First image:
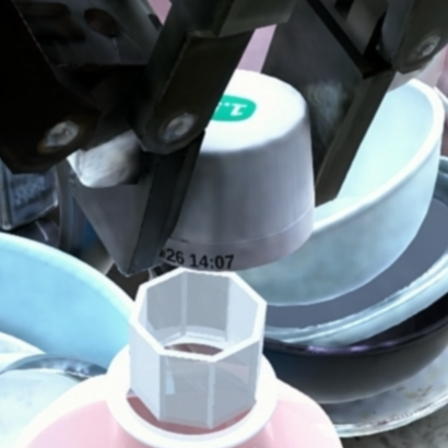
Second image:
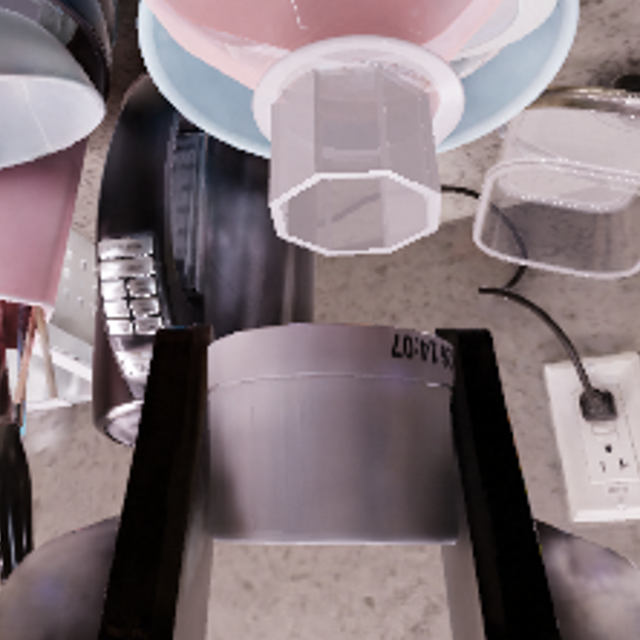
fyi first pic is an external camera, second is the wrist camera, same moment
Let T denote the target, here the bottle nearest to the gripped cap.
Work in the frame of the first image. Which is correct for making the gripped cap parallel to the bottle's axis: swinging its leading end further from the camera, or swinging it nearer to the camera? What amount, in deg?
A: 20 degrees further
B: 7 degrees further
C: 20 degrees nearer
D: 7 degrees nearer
B

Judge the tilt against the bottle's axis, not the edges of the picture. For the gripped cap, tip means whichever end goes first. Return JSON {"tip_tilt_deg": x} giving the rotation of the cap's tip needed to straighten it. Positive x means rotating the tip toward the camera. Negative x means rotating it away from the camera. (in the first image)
{"tip_tilt_deg": -7}

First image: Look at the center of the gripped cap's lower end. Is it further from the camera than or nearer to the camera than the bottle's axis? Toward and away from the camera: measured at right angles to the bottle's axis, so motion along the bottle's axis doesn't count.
Further

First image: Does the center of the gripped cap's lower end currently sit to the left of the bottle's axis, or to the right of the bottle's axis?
Right

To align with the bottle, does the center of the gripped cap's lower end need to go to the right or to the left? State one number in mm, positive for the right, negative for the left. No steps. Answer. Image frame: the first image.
-3.6

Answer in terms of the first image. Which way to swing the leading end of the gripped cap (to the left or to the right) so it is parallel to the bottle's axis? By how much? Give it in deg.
Left, 5 degrees

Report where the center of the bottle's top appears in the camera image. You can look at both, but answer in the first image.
(198,311)

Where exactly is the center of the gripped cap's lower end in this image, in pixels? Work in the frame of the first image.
(222,221)

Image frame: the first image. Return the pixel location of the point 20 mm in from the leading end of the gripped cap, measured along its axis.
(218,117)

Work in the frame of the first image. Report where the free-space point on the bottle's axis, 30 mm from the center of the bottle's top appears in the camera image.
(203,180)

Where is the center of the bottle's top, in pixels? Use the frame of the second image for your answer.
(355,217)

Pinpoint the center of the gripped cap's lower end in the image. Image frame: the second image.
(329,351)

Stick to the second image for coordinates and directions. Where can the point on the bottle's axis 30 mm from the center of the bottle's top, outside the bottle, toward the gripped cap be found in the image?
(367,435)

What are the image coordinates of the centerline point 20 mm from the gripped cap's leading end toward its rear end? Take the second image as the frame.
(334,526)

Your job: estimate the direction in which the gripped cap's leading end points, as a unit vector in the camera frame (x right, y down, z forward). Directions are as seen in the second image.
[0.01, -0.88, 0.47]

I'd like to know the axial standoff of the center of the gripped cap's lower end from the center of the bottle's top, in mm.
19.7 mm

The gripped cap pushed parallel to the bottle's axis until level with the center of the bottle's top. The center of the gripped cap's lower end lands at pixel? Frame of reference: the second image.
(326,217)

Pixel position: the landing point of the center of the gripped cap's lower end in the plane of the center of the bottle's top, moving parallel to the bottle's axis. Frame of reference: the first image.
(218,304)

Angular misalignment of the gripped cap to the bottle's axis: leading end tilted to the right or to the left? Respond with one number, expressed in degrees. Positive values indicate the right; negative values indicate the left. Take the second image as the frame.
0
